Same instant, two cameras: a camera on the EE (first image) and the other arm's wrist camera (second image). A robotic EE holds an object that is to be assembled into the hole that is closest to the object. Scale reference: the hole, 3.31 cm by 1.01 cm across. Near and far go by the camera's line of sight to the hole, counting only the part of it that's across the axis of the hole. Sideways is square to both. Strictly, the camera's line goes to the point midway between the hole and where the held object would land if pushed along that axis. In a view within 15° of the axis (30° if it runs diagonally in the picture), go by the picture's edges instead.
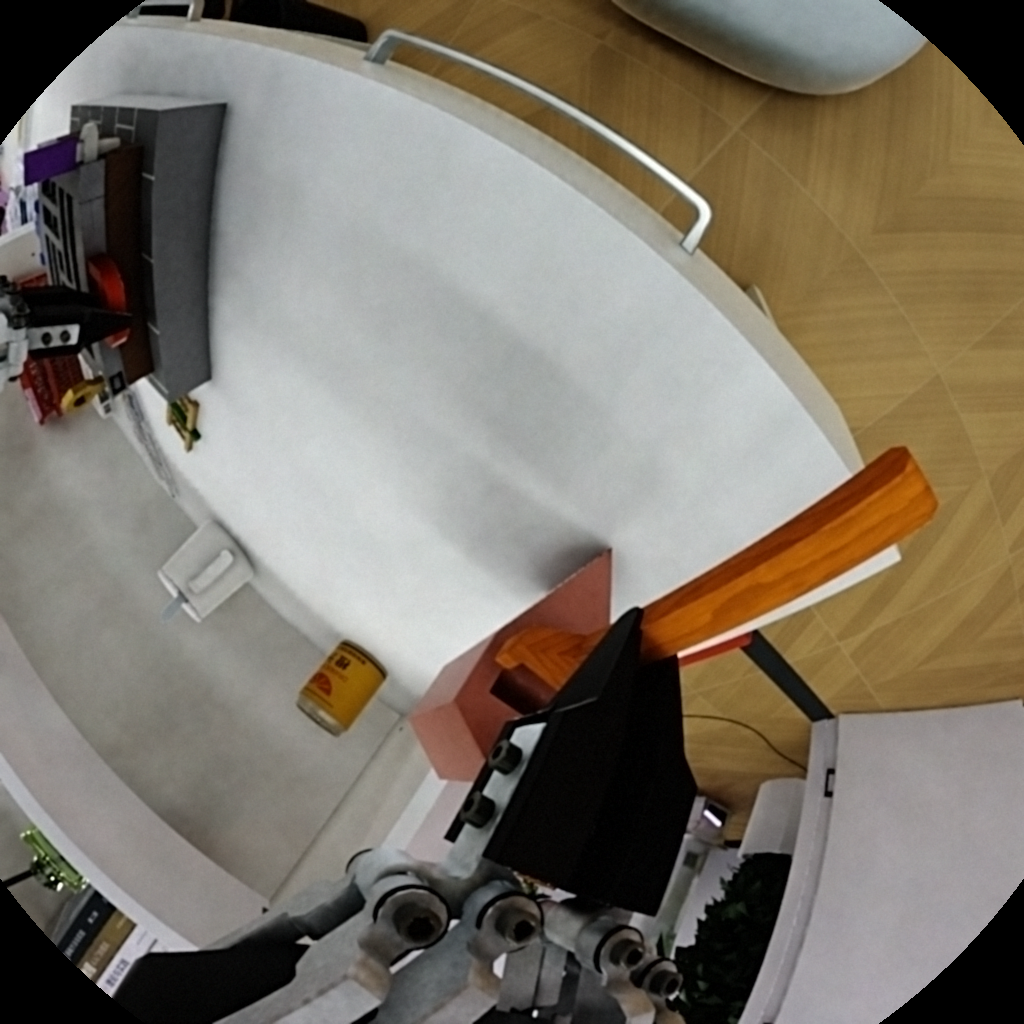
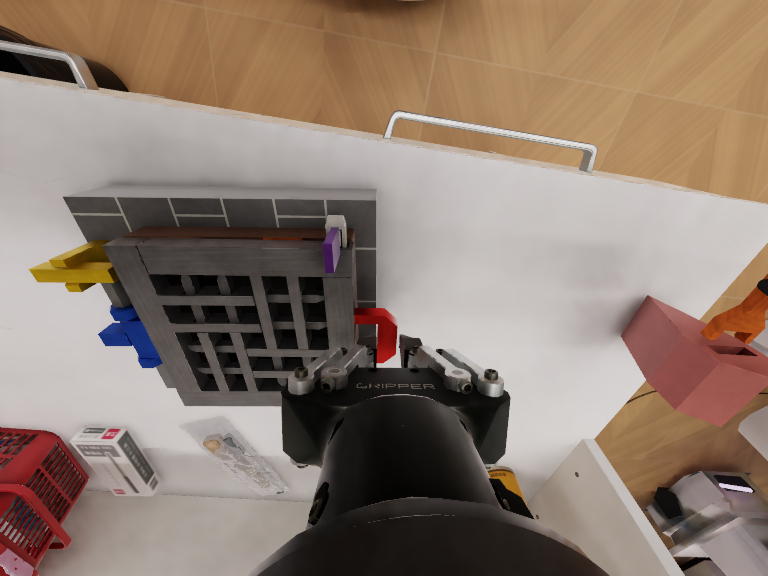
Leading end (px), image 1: [538, 680]
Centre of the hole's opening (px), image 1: [537, 707]
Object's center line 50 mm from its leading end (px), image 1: [652, 633]
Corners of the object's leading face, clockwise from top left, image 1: [507, 639], [580, 699], [569, 719], [493, 658]
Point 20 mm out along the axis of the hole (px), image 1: [573, 697]
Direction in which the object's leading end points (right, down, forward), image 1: [-0.45, 0.50, 0.74]
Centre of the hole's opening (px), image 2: [731, 350]
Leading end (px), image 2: [723, 338]
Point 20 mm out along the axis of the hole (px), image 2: [750, 330]
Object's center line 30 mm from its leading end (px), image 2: [753, 306]
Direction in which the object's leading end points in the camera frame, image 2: [-0.09, 0.85, 0.52]
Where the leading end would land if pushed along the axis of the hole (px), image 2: [717, 345]
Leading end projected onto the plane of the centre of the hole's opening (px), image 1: [526, 685]
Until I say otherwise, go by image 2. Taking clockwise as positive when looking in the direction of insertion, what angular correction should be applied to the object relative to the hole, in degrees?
-3.9°
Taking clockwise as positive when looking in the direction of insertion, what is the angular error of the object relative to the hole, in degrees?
3.9°
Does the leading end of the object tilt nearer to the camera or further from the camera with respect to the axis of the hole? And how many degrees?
Further, 0.5°
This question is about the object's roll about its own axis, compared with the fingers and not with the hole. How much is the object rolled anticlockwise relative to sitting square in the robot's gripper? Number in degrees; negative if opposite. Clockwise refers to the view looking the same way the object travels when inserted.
-5.0
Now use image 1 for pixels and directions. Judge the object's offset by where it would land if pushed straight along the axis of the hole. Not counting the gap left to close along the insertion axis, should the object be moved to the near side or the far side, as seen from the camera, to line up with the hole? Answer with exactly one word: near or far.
far
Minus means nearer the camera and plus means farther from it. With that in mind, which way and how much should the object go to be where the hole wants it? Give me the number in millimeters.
+1 mm
